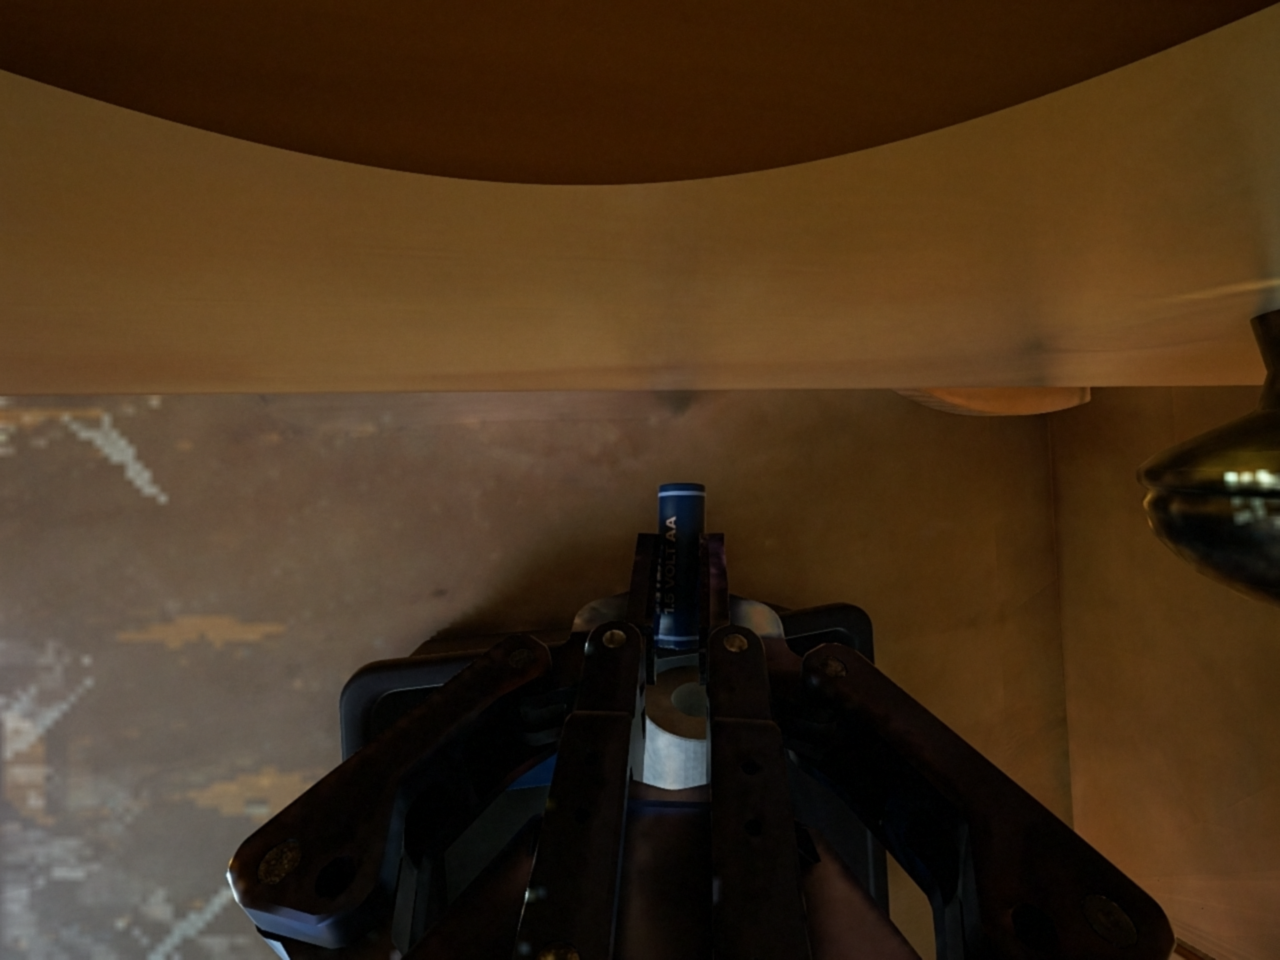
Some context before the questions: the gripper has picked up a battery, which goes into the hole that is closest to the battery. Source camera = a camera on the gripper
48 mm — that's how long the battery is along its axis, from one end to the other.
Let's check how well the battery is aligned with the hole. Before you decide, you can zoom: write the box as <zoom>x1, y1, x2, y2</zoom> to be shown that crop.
<zoom>530, 410, 910, 790</zoom>
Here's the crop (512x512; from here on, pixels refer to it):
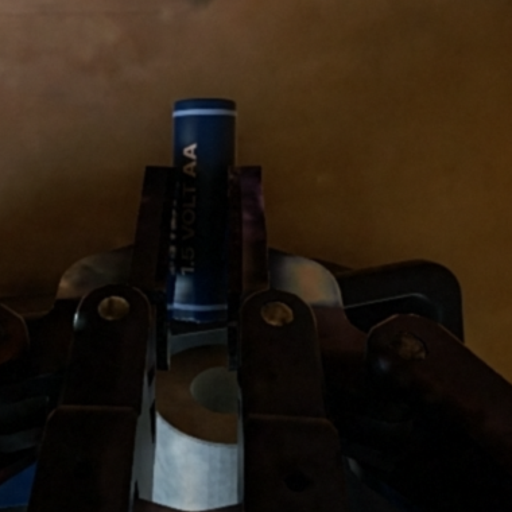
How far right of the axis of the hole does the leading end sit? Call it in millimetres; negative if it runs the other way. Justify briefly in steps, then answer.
Leading end at (200, 320), hole at (224, 389)
Gap along the axis ≈ 17.2 mm
Pushed straight in, it lands at (199, 387)
Its miss has a component of 25.5 px left
Scale that way ≈ 4.49 px/mm
Offset = 25.5 / 4.49 = 5.7 mm
Answer: -5.7
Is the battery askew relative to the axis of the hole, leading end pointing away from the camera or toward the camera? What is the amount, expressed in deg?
20° toward
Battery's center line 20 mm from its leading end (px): (201, 227)
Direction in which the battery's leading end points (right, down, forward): [-0.02, 1.00, -0.08]
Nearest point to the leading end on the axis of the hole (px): (226, 321)
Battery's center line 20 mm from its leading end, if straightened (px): (201, 237)
